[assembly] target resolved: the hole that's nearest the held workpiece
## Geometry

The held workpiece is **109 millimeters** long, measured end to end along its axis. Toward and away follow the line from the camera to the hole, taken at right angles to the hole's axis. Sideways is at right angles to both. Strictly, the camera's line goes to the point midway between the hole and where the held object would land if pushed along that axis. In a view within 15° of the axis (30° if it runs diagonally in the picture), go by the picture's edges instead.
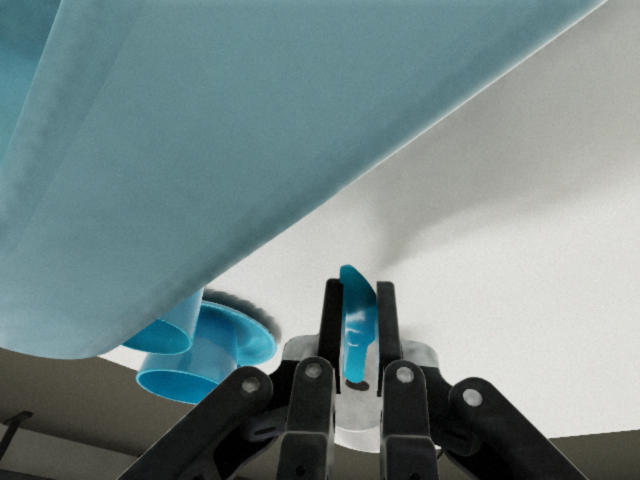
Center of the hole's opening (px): (357, 384)
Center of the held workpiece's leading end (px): (353, 380)
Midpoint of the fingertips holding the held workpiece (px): (359, 296)
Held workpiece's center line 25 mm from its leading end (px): (354, 362)
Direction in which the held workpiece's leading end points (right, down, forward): [0.04, 0.63, 0.78]
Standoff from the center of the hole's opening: 14.8 mm
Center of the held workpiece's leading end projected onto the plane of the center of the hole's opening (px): (357, 390)
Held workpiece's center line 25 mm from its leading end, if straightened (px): (344, 362)

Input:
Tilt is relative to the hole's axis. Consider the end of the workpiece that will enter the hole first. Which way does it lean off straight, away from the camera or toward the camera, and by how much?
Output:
Away from the camera, 5°

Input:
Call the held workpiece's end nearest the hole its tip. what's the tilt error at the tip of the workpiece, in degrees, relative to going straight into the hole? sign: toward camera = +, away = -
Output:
-5°

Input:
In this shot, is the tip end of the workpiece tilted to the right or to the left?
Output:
It's tilted to the left.

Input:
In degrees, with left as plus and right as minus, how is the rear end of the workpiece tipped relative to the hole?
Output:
-10°

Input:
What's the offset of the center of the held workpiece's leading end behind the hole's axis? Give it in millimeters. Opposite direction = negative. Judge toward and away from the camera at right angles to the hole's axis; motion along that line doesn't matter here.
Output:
-3.0

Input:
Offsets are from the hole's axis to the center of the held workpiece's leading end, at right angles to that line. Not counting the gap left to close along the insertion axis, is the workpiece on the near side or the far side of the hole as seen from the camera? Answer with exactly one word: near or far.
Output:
near
